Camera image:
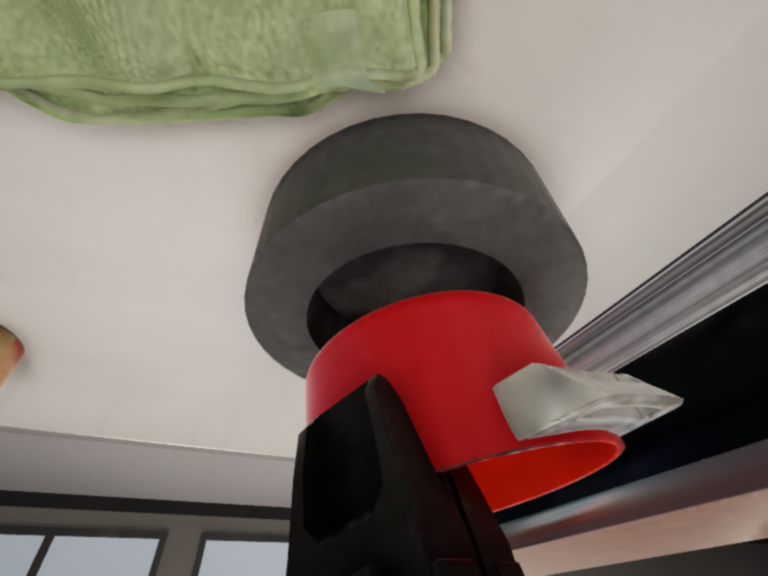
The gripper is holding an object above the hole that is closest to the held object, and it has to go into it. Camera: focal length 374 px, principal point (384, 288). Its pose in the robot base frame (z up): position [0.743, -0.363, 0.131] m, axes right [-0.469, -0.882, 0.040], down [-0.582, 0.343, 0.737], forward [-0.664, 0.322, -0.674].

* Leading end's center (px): (419, 356)
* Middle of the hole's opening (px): (414, 324)
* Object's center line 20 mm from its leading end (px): (436, 409)
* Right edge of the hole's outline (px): (523, 312)
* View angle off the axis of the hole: 54°
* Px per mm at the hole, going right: 2.5
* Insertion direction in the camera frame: [-0.04, -0.74, 0.67]
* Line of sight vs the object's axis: 63°

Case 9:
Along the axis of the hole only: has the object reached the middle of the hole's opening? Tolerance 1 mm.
No
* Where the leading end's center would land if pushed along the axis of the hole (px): (414, 317)
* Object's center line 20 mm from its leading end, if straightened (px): (425, 409)

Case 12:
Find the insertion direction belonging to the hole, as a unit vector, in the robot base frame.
[0.00, 0.00, -1.00]

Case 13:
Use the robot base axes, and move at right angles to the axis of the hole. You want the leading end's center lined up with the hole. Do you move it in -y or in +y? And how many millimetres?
2 mm +y

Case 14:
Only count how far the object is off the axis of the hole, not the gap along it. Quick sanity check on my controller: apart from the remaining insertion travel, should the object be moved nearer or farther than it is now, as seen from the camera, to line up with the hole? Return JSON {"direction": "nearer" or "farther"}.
{"direction": "farther"}

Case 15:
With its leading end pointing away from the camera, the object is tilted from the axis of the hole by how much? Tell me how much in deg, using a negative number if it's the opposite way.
-4

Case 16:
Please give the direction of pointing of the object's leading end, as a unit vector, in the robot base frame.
[0.12, 0.13, -0.98]

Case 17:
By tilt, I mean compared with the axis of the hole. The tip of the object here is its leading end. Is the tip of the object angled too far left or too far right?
Too far left

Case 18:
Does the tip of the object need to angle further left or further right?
Further right
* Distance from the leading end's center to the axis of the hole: 5 mm
